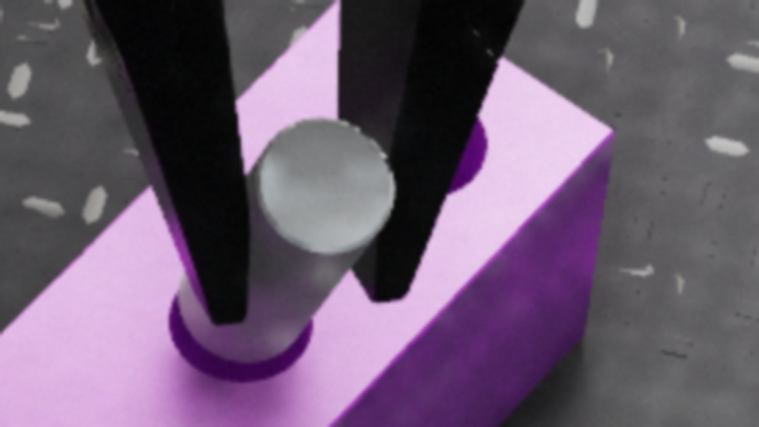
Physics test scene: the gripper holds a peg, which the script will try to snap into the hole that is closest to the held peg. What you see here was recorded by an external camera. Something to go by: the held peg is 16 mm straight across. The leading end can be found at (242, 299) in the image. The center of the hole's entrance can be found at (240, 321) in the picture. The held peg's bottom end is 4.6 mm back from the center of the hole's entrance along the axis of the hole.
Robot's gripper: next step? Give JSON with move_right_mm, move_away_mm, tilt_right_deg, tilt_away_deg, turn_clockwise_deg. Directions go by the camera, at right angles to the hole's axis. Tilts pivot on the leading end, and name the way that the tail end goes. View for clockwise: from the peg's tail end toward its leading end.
{"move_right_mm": -0.1, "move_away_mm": -0.2, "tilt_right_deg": -10, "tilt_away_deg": 18, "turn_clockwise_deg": 0}
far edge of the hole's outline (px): (244, 262)
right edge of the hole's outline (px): (313, 326)
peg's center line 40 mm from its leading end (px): (309, 206)
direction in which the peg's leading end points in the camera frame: [-0.25, 0.25, 0.94]
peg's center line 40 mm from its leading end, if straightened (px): (254, 105)
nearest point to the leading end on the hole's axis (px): (242, 300)
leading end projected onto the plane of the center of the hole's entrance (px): (241, 320)
